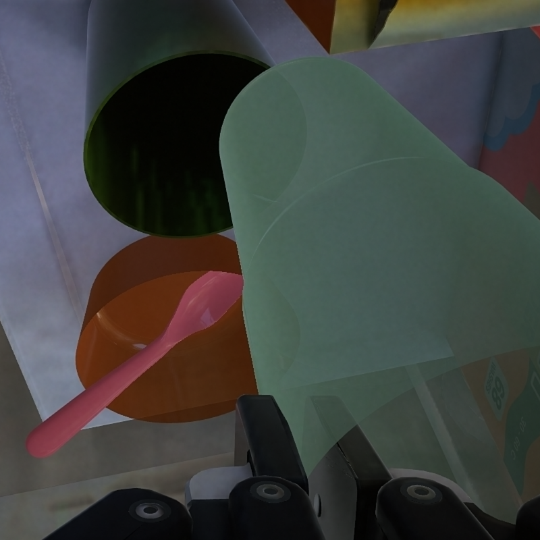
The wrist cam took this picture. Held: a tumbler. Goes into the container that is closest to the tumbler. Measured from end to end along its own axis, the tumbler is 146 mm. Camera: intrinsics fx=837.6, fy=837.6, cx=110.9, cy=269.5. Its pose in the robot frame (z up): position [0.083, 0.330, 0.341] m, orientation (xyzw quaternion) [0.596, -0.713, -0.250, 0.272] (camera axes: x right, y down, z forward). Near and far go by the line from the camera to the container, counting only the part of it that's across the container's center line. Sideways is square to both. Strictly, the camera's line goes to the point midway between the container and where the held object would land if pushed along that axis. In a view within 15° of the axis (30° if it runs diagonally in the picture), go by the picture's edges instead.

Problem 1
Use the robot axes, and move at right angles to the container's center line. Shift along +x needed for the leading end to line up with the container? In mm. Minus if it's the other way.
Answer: -12.6
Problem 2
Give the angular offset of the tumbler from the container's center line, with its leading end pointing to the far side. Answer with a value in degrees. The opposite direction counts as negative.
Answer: 7
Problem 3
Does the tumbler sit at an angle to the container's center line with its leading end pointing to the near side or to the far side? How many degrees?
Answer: far side, 7°
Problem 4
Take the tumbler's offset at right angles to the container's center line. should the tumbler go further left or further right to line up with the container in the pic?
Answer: further left
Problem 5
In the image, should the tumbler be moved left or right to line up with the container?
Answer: Left
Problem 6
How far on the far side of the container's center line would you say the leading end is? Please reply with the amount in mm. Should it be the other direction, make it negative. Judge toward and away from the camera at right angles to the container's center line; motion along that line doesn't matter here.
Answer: -4.4
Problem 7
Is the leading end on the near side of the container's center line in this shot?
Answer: yes
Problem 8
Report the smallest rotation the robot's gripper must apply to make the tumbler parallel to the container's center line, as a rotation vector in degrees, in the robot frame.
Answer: [0, -7, 0]
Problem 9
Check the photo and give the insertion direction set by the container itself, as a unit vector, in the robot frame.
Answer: [0.00, 0.00, -1.00]
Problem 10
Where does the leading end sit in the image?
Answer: (301, 133)
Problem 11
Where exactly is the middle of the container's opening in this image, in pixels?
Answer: (195, 152)
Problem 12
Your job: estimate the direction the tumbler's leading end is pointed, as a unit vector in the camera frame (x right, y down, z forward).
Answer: [-0.07, -0.59, 0.81]
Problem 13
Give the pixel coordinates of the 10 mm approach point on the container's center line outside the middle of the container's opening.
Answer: (200, 169)
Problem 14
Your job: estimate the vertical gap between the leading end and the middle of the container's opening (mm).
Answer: 16.6 mm
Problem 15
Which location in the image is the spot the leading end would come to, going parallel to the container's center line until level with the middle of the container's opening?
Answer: (288, 105)
